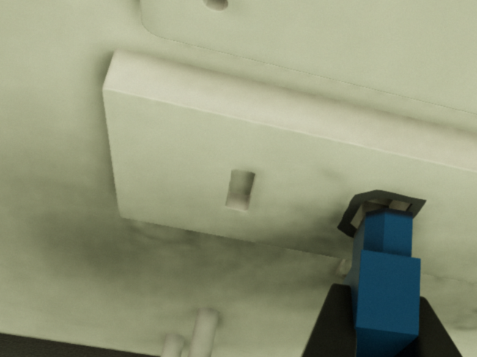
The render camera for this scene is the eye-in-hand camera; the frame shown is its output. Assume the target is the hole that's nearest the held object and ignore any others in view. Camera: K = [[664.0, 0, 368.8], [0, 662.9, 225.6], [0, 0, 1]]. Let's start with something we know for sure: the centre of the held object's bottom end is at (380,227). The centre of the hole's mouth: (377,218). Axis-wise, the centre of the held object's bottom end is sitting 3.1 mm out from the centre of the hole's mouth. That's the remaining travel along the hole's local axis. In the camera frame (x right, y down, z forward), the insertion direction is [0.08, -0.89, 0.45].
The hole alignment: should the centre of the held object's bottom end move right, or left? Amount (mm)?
0.8 mm left

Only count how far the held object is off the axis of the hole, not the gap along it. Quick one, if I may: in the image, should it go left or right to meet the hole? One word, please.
left

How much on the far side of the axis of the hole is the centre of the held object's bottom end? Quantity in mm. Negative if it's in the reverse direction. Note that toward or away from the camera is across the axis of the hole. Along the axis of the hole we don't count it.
-2.0

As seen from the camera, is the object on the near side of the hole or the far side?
near

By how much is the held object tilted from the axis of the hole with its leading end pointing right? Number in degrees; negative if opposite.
-1
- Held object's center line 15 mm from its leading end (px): (376,295)
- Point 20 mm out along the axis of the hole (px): (369,307)
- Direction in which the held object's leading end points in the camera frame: [0.06, -0.89, 0.45]
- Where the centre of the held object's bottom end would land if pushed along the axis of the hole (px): (381,214)
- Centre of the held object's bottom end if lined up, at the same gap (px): (376,231)
